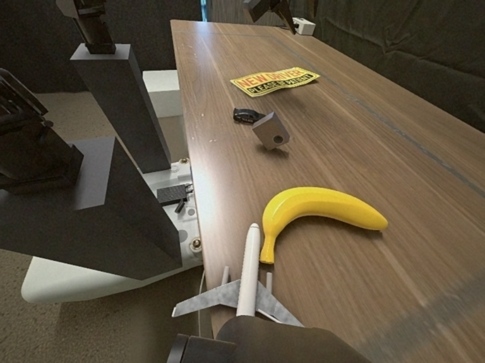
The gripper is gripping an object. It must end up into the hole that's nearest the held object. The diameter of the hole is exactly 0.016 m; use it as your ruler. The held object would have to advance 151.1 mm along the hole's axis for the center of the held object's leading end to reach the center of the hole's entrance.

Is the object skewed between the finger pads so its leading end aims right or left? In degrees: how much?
left, 1°
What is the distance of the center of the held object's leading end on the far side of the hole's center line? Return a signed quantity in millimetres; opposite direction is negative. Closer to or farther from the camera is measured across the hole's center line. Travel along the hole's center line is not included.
+7.3
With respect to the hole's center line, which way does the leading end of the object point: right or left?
left
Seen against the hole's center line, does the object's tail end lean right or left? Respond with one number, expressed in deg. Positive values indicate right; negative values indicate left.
+10
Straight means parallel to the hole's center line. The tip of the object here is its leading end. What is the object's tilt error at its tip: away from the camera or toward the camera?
The tip is off by 4° toward the camera.
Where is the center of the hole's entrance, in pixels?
(278, 139)
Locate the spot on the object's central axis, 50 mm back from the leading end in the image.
(250, 272)
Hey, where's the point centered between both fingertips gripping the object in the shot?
(240, 337)
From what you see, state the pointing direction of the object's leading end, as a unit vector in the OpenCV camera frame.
[0.14, -0.82, 0.55]
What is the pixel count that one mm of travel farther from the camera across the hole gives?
0.5
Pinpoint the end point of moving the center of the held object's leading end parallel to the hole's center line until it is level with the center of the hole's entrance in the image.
(277, 143)
